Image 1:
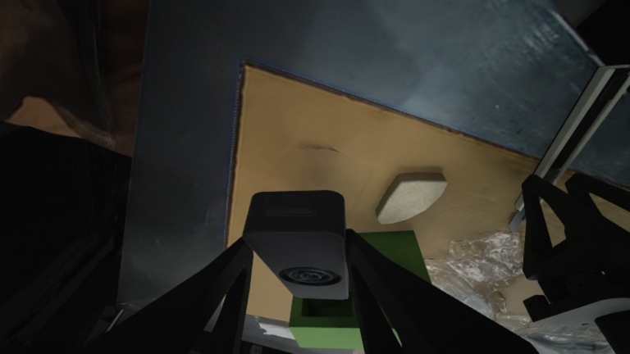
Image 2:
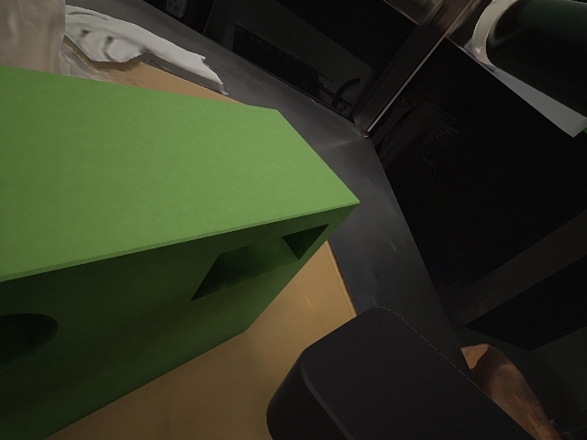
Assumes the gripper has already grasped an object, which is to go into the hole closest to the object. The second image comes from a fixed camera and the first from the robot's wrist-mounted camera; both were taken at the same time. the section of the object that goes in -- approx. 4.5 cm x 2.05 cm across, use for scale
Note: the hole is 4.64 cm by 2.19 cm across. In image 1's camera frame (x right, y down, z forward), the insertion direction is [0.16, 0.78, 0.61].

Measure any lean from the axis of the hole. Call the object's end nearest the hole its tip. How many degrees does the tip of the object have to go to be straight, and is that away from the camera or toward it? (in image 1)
13.7°, toward the camera
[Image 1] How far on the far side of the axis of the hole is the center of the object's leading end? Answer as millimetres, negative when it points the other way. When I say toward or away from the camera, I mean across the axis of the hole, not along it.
1.7
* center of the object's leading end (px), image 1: [321, 286]
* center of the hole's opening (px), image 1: [326, 303]
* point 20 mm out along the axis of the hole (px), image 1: [323, 293]
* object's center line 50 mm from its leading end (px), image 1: [314, 268]
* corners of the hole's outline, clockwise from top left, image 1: [303, 291], [351, 291], [352, 317], [300, 316]
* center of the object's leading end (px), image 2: [325, 345]
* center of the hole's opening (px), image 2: [268, 257]
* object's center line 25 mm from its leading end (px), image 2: [399, 426]
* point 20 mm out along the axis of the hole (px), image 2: [306, 312]
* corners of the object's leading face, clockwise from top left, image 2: [293, 350], [375, 300], [346, 342], [264, 401]
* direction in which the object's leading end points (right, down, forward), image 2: [-0.65, -0.57, 0.51]
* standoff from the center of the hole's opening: 30.0 mm
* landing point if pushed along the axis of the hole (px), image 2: [267, 260]
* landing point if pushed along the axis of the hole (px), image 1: [326, 301]
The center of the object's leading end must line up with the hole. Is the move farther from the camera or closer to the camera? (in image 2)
closer
